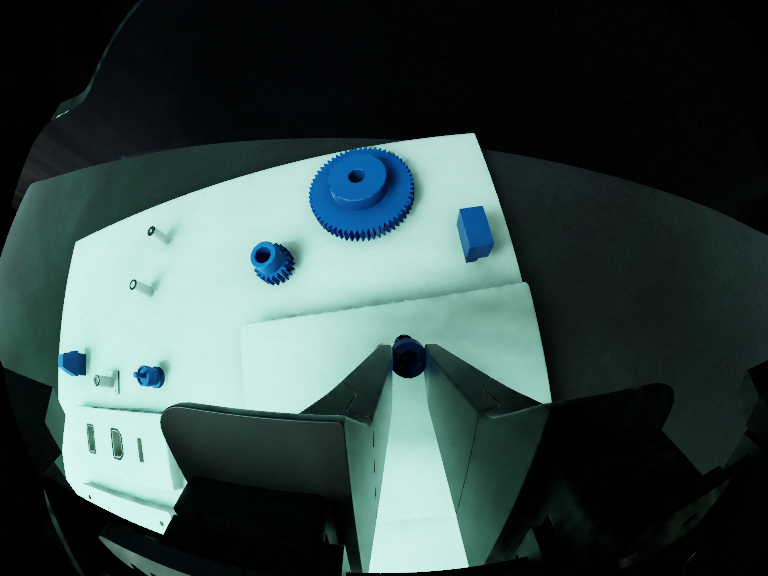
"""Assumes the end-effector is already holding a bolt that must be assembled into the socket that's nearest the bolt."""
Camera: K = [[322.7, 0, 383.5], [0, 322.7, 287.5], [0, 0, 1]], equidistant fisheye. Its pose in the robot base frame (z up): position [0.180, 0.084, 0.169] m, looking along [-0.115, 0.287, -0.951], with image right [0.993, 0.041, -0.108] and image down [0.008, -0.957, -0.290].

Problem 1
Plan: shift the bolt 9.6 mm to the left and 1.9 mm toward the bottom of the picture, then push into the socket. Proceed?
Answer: Not yet. Tilt the bolt's tail end 6.0° to the left and 18.6° toward the top of the picture, pivoting on its leading end. Then make that move, and guide it straight in.
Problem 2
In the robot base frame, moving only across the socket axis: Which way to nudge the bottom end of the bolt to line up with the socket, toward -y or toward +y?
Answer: -y
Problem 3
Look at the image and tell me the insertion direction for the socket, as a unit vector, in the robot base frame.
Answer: [0.00, 0.00, -1.00]
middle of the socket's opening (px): (384, 351)
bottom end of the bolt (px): (403, 343)
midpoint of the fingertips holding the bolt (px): (404, 358)
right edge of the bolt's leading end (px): (413, 343)
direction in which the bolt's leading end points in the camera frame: [0.00, -0.03, 1.00]
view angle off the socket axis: 8.3°
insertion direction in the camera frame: [0.11, 0.29, 0.95]
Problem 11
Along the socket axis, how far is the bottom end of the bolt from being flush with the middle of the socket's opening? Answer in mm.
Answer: Can't tell exactly from nearly end-on: probably 9 to 25 mm. A side view would settle it.
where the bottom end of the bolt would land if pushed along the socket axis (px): (405, 347)
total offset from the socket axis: 9.8 mm
